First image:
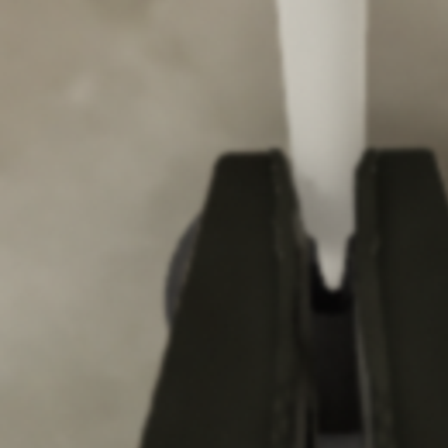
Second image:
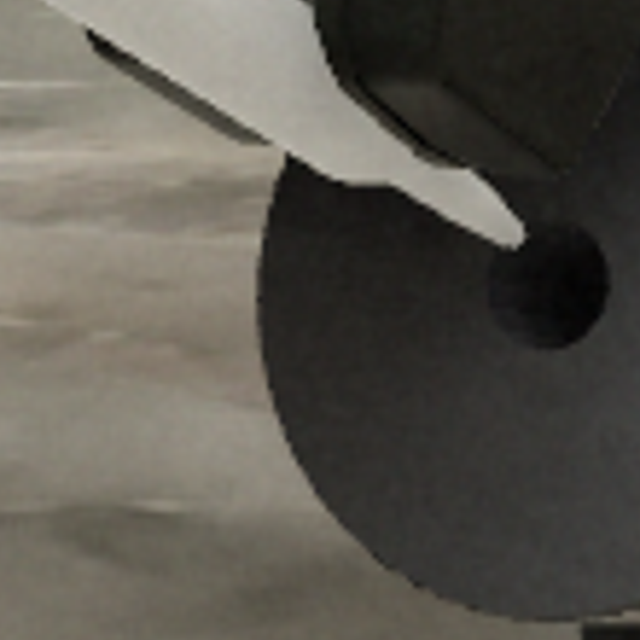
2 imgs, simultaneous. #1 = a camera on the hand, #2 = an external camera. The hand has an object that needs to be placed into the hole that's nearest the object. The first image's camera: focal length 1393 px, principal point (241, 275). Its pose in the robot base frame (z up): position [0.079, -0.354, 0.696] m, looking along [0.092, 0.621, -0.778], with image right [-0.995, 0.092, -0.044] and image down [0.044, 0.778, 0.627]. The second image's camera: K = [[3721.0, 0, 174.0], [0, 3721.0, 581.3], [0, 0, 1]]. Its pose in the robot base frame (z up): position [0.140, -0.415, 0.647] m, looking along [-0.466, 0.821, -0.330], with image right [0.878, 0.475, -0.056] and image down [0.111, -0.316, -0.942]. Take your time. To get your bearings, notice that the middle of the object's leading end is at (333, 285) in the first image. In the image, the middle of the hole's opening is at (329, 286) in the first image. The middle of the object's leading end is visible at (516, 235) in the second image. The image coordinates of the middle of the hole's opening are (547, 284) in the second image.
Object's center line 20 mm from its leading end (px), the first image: (328, 170)
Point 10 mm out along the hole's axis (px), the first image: (328, 216)
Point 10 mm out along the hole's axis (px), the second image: (437, 262)
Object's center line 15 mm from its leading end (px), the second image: (353, 128)
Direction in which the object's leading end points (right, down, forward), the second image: [0.47, 0.18, 0.87]
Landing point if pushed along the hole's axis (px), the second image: (546, 242)
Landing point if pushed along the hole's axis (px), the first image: (333, 304)
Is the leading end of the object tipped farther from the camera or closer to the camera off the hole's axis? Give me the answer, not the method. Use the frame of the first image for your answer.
Farther
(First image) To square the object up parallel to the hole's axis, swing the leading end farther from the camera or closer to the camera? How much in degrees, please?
9° closer
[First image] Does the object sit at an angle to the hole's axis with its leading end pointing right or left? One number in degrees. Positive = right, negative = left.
+1
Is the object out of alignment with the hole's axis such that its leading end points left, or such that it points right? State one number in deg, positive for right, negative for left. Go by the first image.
+1
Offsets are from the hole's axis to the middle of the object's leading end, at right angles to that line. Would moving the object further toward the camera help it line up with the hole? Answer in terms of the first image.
No
